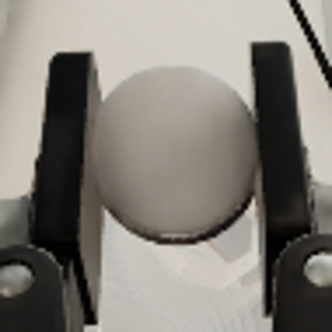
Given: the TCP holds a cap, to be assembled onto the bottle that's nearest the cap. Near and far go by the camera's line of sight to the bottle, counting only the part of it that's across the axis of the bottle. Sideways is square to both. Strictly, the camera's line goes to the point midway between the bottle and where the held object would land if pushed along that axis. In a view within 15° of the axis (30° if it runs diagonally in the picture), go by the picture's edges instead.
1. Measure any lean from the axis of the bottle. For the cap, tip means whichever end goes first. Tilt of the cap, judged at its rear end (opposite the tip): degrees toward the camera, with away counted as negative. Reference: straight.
19°

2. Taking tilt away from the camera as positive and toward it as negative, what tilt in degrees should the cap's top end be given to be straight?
+19°

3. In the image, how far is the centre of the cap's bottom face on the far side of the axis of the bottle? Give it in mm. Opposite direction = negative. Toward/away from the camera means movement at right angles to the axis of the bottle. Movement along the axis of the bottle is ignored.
1.1

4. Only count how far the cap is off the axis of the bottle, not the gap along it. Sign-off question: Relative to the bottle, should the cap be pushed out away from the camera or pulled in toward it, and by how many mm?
In toward the camera, 1.1 mm

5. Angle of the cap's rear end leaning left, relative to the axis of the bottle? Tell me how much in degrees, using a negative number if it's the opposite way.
4

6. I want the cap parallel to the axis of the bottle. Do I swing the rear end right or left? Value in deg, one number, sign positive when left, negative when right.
-4

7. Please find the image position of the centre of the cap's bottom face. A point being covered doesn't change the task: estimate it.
(177, 161)

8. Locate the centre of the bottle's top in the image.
(219, 209)

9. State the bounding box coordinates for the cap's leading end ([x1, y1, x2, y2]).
[92, 77, 262, 246]

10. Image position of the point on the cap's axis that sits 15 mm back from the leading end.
(173, 149)

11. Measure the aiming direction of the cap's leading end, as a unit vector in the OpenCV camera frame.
[0.00, 0.13, 0.99]

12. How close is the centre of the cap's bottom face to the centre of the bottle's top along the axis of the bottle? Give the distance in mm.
6.6 mm

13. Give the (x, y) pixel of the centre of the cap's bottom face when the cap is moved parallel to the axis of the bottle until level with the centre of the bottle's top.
(170, 175)

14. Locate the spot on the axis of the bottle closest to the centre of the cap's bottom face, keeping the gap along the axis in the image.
(227, 196)

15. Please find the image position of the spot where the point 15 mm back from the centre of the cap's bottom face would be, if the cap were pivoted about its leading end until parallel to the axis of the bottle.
(194, 125)
